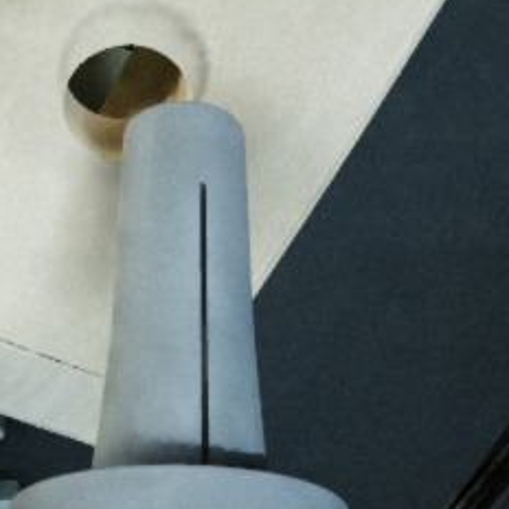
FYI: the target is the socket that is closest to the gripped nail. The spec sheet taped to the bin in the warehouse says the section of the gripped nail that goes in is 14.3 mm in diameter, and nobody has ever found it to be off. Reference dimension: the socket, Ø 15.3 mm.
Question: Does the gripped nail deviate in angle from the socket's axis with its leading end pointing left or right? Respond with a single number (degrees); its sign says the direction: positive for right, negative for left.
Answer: 9
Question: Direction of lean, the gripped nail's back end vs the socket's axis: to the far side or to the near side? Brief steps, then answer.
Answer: Leading end at (184, 135)
30 mm back along its center line: (181, 375)
If it were straight, that would be at (215, 283)
The difference has a component of 105.9 px to the far side
At about 8.1 px/mm, that's 105.9 / 8.1 = 13.1 mm
Its back end leans asin(13.1 / 30) = 26° that way, so its leading end points to the near side
Answer: far side
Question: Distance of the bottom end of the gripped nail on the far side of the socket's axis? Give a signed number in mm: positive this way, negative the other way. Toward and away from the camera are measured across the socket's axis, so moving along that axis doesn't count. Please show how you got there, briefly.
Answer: Leading end at (184, 135), socket at (127, 104)
Gap along the axis ≈ 7.0 mm
Pushed straight in, it lands at (178, 109)
Its miss has a component of 14.3 px to the far side
Scale that way ≈ 7.44 px/mm
Offset = 14.3 / 7.44 = 1.9 mm
Answer: 1.9
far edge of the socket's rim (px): (137, 159)
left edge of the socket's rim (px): (64, 115)
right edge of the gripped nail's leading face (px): (244, 133)
